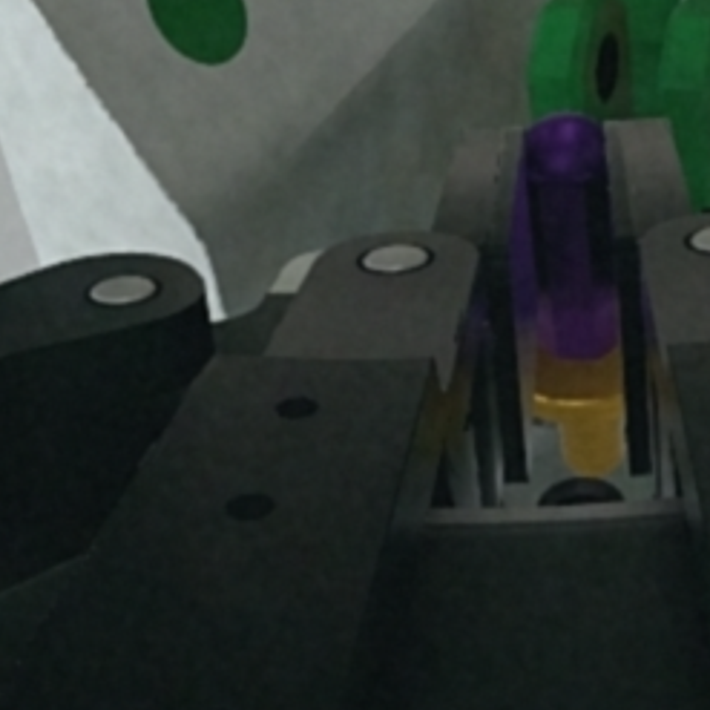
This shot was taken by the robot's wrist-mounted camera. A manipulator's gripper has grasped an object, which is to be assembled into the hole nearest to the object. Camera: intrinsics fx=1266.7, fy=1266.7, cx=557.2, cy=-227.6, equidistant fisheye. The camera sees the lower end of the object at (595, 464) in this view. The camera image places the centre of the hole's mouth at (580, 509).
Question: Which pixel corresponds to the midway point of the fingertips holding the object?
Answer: (570, 214)
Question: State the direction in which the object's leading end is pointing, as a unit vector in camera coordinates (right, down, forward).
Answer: [0.07, 0.92, 0.38]
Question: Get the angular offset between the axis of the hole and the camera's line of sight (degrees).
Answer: 40 deg
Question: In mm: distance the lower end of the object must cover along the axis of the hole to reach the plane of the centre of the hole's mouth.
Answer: 14.5 mm
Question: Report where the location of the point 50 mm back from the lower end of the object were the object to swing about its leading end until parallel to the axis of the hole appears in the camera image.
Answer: (562, 155)
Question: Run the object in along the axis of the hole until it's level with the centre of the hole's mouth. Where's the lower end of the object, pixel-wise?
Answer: (602, 531)
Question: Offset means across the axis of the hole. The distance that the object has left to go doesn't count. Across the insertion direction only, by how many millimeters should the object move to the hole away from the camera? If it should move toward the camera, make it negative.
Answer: +4.7 mm
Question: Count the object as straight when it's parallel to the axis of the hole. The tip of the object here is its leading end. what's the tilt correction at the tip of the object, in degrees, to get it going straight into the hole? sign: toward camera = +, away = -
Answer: +6°
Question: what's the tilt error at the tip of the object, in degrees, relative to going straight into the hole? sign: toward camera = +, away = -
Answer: -6°
